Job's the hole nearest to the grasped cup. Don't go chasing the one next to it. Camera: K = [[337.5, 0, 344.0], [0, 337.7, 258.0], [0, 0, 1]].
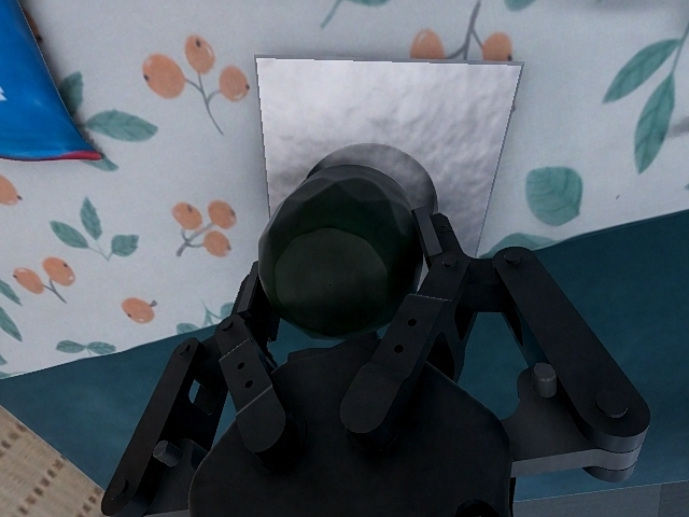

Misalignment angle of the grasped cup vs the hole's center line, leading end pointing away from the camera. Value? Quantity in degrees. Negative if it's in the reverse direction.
9.8
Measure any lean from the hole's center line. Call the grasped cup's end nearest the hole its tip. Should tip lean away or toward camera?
toward
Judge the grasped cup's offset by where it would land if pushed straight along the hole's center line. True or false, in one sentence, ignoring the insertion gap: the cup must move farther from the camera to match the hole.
False, it must not move farther from the camera.
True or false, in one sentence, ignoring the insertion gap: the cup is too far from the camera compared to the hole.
True, it is too far from the camera.
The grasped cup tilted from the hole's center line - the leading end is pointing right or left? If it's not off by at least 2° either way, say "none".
Right
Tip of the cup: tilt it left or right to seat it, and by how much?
Left by 4.3°
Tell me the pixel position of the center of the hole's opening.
(367, 215)
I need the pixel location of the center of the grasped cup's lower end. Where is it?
(349, 235)
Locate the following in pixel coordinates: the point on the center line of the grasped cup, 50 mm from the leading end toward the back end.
(336, 267)
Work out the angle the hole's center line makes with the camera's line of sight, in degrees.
22.3°
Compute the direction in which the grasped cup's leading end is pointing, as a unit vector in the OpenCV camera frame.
[0.12, -0.34, 0.93]
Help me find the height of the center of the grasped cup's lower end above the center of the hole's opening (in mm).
9.5 mm
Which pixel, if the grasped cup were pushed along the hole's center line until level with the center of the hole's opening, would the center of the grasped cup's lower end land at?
(349, 228)
